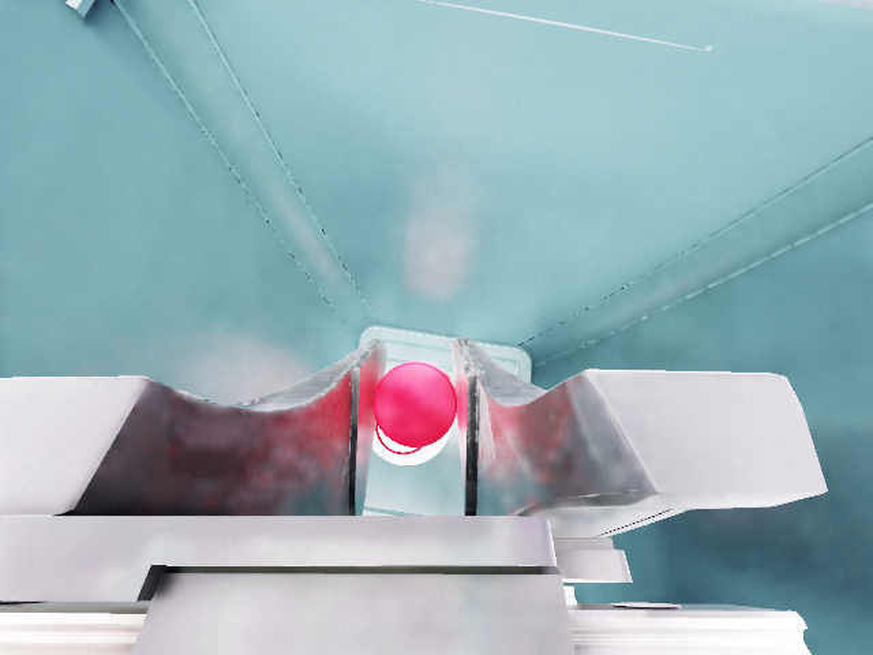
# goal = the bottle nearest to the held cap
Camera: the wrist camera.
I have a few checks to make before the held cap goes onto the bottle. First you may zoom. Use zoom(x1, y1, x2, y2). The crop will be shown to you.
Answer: zoom(340, 290, 520, 470)
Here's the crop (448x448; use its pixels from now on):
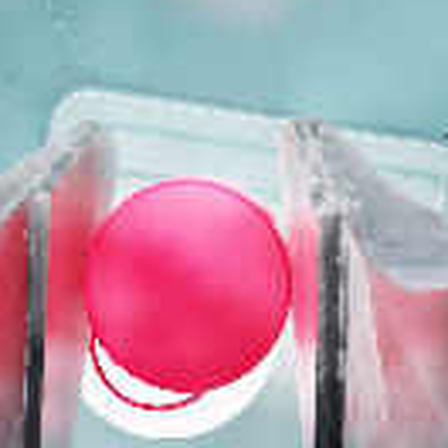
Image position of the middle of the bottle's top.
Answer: (158, 338)
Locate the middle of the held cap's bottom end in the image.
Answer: (194, 273)
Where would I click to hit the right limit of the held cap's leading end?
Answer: (292, 274)
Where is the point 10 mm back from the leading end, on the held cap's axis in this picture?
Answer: (188, 283)
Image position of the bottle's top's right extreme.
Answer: (221, 338)
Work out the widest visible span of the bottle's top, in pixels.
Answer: 131 px
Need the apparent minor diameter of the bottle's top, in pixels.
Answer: 124 px
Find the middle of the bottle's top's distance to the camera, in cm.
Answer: 17.2 cm
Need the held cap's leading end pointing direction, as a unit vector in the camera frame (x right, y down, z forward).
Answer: [0.03, 0.07, 1.00]
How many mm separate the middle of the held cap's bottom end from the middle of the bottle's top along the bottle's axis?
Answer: Hard to tell from nearly end-on: roughly 32 to 50 mm. A side view would help.
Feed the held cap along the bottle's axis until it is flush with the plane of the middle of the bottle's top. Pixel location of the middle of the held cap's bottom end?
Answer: (195, 274)
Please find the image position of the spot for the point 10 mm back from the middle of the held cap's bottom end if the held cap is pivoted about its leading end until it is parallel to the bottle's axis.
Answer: (194, 273)
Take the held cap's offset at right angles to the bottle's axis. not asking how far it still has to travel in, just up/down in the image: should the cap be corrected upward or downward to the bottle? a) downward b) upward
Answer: a
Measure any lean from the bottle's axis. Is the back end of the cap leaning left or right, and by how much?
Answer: Left, 5°
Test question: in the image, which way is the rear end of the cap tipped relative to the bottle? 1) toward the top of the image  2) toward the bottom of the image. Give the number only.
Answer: 2
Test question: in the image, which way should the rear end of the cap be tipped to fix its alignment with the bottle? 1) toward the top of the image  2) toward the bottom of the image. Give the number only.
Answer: 1
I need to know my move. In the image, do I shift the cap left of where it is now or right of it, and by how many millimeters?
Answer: Left of it, 7.1 mm
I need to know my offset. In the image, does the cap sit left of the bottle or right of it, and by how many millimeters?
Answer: Right of it, 7.1 mm
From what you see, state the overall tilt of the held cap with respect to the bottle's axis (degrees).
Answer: 10°
